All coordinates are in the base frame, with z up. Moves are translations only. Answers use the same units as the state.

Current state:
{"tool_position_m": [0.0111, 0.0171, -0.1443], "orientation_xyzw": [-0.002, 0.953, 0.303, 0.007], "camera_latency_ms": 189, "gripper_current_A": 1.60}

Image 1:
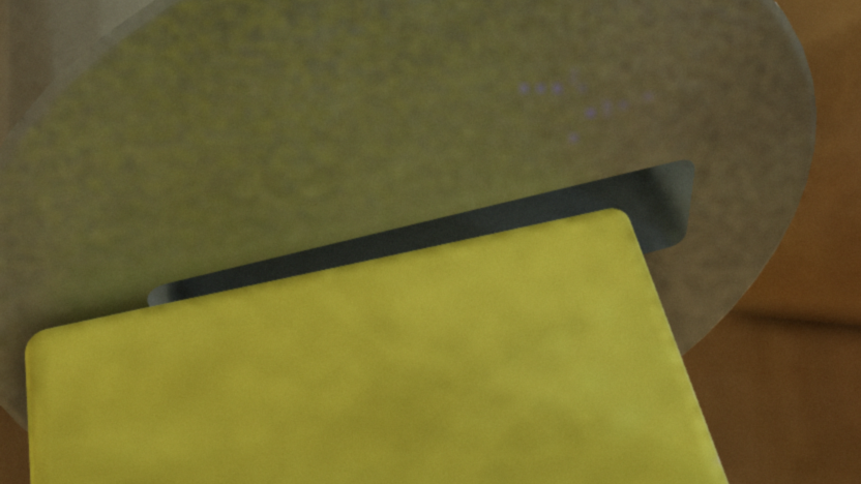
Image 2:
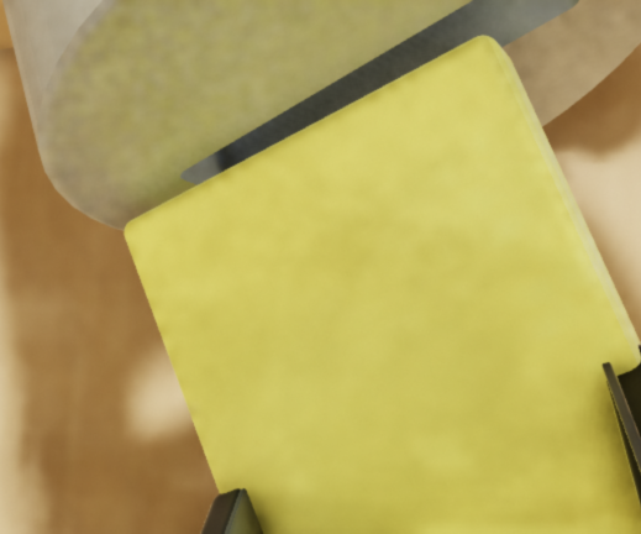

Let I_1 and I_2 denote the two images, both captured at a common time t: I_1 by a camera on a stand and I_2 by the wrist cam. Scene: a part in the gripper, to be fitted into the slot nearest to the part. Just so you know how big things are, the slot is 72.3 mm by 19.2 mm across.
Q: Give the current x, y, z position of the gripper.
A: [0.0111, 0.0171, -0.1443]

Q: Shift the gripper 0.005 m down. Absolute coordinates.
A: [0.0111, 0.0171, -0.1493]
